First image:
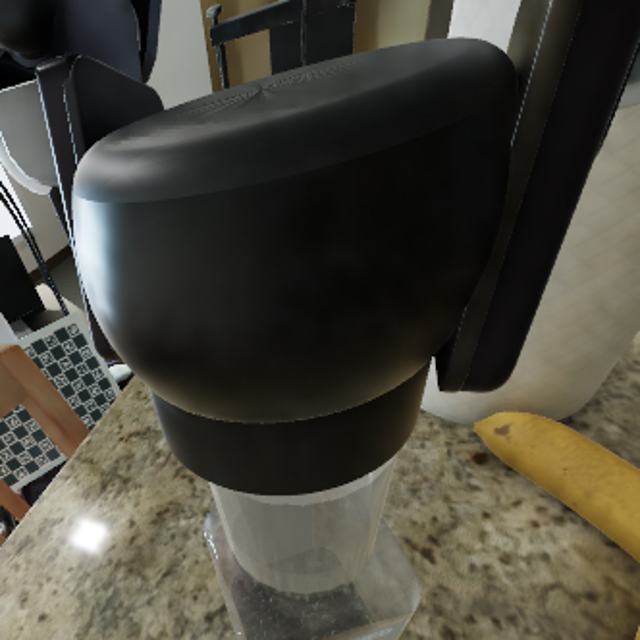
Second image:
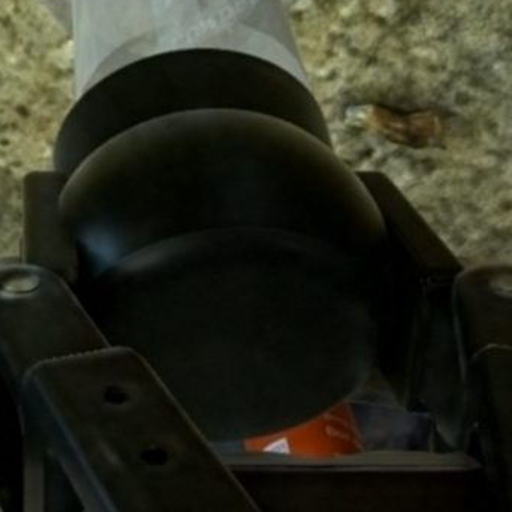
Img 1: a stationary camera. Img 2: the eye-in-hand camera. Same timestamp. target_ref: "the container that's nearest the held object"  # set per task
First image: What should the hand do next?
Shift the held object 2.1 mm right and 1.7 mm farther from the camera. Then push it straight on.
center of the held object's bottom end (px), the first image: x=279, y=397
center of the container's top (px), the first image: x=292, y=424
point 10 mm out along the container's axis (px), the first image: x=290, y=387
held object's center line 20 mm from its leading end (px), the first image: x=274, y=298
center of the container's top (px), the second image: x=193, y=116
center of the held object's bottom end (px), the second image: x=189, y=159
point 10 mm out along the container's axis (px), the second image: x=199, y=153
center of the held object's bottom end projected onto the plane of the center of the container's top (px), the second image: x=183, y=126
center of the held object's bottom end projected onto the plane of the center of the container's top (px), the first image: x=282, y=430
